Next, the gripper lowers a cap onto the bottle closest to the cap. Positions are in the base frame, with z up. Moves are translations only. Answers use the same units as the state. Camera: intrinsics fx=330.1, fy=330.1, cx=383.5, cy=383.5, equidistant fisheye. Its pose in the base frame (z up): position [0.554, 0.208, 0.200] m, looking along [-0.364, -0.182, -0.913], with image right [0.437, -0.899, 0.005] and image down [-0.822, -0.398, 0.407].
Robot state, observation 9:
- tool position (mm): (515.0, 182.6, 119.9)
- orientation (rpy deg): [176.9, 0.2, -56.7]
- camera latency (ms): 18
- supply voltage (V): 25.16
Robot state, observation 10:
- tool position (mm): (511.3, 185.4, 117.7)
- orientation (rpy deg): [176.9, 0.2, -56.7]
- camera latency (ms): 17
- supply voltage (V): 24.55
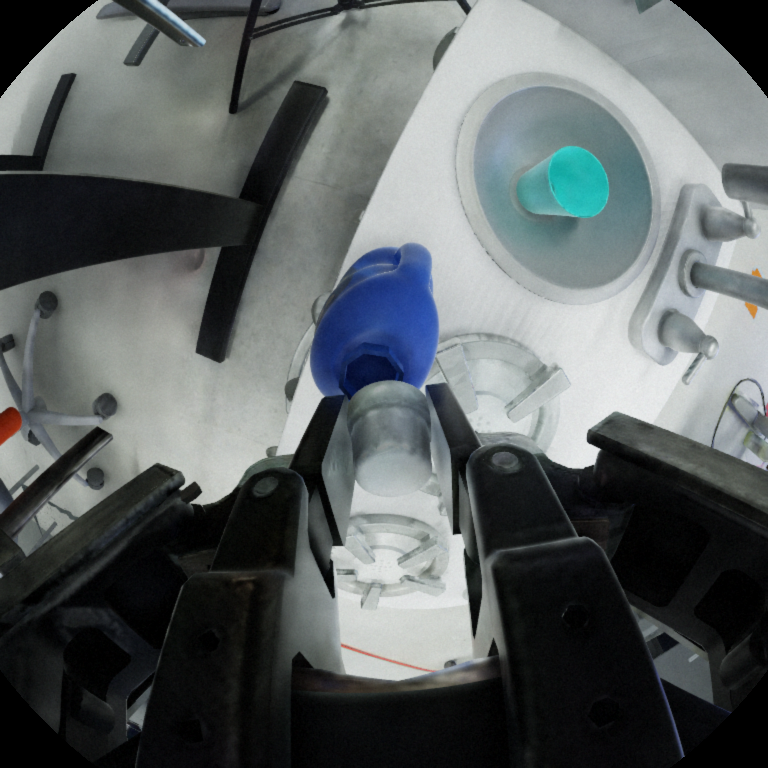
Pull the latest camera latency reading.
17 ms
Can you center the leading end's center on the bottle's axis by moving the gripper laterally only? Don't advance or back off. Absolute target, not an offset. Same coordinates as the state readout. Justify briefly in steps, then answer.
Now at (511.3, 185.4, 117.7)
Move by (5.8, 8.5, 0.0)
x: 511.3 + 5.8 = 517.1
y: 185.4 + 8.5 = 193.9
z: 117.7 + 0.0 = 117.7
Answer: (517.1, 193.9, 117.7)
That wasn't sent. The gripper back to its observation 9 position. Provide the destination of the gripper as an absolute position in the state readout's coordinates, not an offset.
(515.0, 182.6, 119.9)
